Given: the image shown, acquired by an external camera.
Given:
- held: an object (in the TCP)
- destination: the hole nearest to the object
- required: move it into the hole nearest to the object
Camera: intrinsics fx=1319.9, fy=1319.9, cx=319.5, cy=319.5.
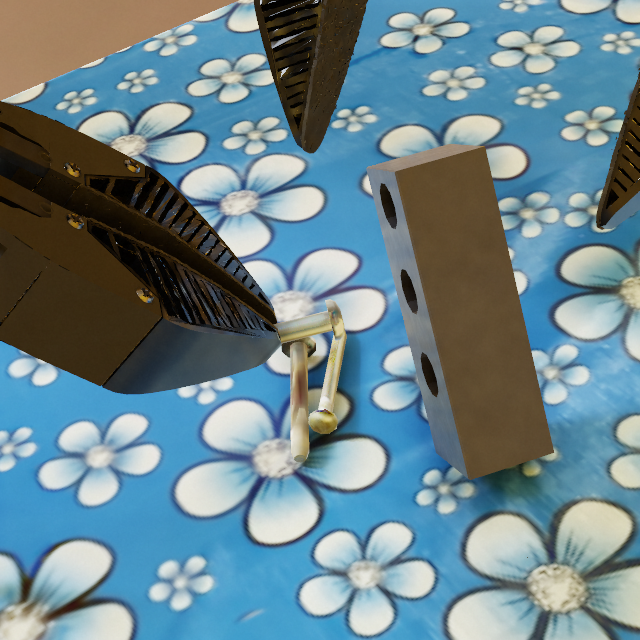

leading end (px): (342, 317)
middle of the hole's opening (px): (409, 291)
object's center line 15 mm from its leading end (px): (289, 330)
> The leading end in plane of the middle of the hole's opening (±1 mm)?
no
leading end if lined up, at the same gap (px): (341, 311)
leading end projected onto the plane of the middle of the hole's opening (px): (409, 297)
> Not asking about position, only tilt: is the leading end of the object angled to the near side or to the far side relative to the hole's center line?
near side
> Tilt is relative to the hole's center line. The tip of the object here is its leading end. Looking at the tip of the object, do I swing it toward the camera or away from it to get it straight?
Away
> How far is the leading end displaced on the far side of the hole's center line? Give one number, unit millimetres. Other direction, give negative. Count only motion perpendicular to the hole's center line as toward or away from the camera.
+1.3
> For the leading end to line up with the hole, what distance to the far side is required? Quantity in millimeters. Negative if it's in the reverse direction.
-1.3
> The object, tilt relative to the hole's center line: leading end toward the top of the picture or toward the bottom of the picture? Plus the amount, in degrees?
down, 2°
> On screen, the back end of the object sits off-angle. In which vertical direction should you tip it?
Down
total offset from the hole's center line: 2.0 mm
